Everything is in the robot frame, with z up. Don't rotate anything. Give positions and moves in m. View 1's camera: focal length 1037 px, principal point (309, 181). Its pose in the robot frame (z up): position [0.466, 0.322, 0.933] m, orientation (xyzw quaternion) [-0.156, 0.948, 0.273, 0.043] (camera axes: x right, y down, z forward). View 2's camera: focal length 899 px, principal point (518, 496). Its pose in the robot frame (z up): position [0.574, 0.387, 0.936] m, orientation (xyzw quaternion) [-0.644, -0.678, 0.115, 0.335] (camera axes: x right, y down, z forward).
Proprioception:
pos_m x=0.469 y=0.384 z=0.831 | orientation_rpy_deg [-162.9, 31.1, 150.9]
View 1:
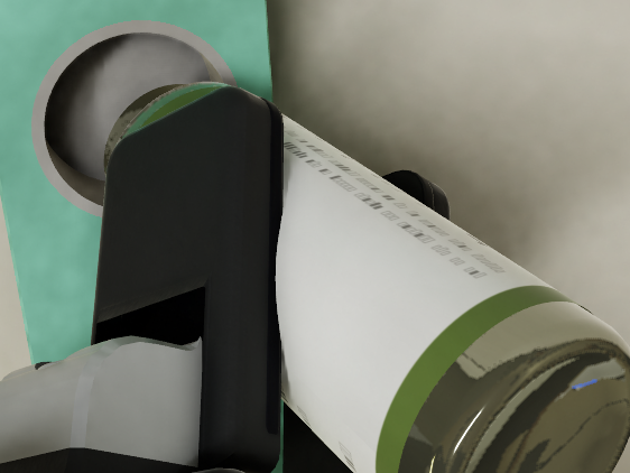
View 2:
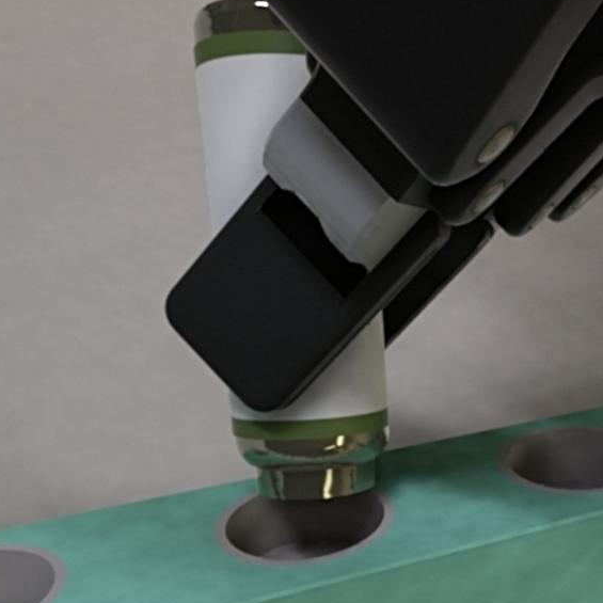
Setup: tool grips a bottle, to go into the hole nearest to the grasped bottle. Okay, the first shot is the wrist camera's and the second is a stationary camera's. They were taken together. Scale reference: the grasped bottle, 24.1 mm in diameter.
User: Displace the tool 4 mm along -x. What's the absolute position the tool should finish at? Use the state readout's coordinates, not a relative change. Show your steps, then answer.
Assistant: Now at x=0.469 y=0.384 z=0.831
Move by x=-0.004 y=0.000 z=0.000
x: 0.469 - 0.004 = 0.465
y: 0.384 + 0.000 = 0.384
z: 0.831 + 0.000 = 0.831
=> x=0.465 y=0.384 z=0.831
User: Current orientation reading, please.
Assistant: [-162.9, 31.1, 150.9]
